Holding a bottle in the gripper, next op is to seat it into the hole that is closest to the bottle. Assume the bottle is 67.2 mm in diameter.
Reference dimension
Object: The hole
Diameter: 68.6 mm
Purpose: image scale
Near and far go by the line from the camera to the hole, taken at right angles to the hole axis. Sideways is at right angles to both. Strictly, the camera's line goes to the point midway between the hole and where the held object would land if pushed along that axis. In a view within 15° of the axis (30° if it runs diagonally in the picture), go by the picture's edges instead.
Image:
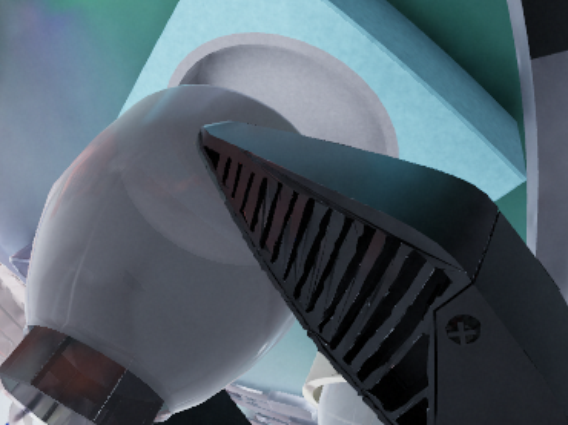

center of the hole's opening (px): (272, 149)
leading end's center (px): (215, 185)
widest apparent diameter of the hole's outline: 226 px
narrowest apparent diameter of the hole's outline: 168 px
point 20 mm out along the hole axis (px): (245, 193)
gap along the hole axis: 14.1 mm
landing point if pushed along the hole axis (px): (235, 156)

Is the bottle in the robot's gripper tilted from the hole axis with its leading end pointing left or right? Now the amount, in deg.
3° left

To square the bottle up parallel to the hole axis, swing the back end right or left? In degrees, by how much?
3° left

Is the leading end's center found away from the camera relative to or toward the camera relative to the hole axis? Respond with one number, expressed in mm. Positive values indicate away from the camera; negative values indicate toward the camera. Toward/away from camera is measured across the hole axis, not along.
11.2

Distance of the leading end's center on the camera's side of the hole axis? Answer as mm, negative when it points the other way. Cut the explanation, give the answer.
-11.2

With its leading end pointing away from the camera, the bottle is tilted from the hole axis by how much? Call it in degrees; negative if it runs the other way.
10

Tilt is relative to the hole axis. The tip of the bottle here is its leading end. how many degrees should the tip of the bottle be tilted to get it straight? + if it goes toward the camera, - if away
+10°
